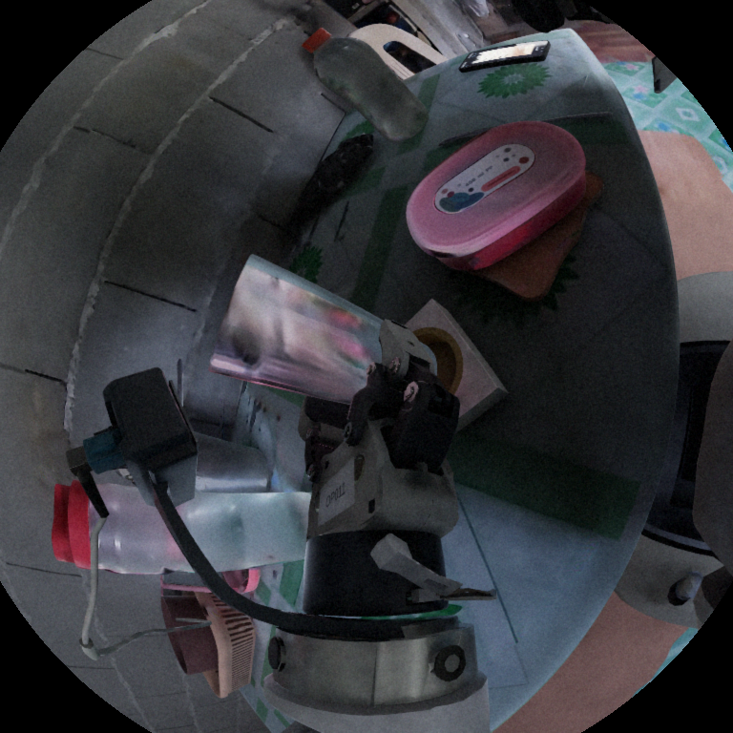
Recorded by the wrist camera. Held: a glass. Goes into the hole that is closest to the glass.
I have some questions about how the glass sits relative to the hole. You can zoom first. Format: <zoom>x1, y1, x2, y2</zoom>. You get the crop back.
<zoom>220, 190, 580, 550</zoom>
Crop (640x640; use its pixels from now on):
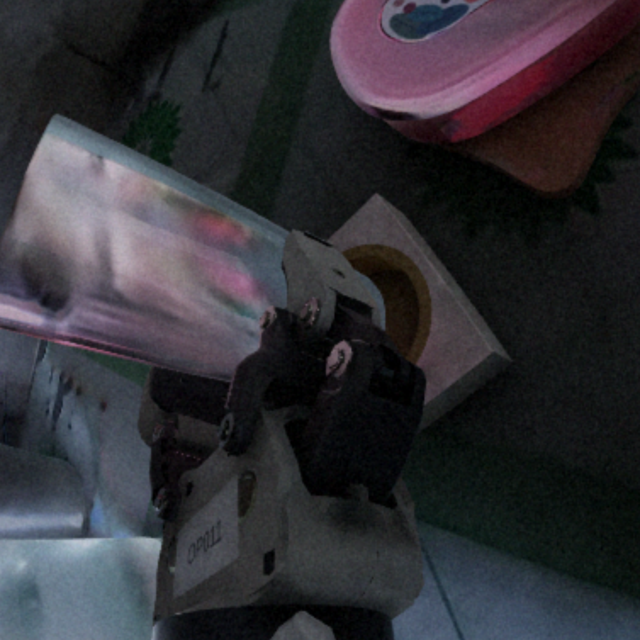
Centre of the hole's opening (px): [358, 320]
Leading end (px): [342, 337]
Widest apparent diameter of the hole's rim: 134 px
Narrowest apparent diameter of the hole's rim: 110 px
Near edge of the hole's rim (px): [414, 339]
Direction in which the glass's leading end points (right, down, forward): [0.84, 0.30, 0.46]
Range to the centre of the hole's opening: 22.5 cm
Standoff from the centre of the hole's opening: 12.2 mm
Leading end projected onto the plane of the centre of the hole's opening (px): [358, 342]
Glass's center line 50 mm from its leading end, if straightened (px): [260, 309]
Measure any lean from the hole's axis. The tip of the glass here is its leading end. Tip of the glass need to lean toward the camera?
No
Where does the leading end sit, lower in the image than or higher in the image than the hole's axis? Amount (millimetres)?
Lower, 9.1 mm
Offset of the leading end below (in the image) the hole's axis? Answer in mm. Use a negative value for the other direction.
9.1
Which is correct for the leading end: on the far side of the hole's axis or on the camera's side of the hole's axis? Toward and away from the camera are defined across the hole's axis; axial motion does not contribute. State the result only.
Camera's side
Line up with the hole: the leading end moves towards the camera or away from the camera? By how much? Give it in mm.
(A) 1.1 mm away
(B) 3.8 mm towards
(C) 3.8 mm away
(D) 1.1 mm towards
C
